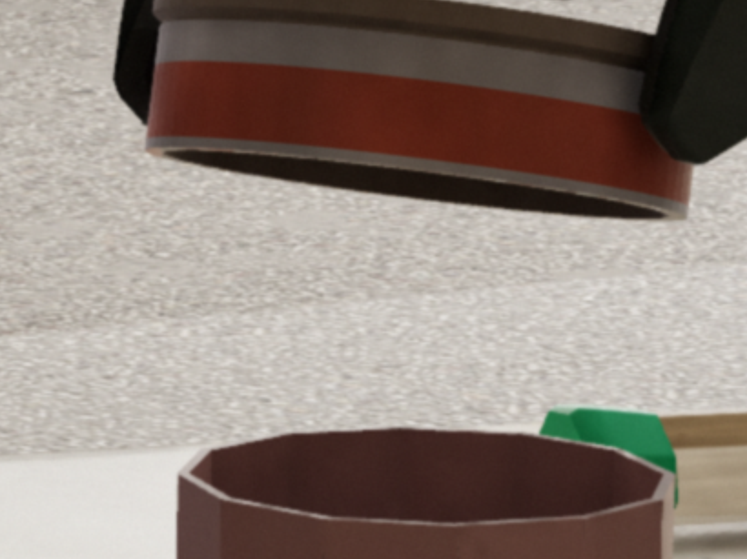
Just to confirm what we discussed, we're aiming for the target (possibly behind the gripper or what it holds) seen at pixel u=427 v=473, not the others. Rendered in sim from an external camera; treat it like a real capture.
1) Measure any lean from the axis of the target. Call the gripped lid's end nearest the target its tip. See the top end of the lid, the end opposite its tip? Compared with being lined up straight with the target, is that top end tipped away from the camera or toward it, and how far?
Away from the camera, 11 degrees.

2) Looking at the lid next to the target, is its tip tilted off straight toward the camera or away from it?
Its tip is tilted off toward the camera.

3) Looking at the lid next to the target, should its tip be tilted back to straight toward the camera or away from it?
Its tip should be tilted back away from the camera.

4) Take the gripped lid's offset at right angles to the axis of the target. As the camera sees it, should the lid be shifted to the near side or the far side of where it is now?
the near side

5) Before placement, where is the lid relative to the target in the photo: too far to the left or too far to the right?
It's too far to the left.

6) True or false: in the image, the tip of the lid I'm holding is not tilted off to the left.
False

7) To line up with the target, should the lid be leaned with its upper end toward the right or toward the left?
Its upper end should be leaned toward the left.
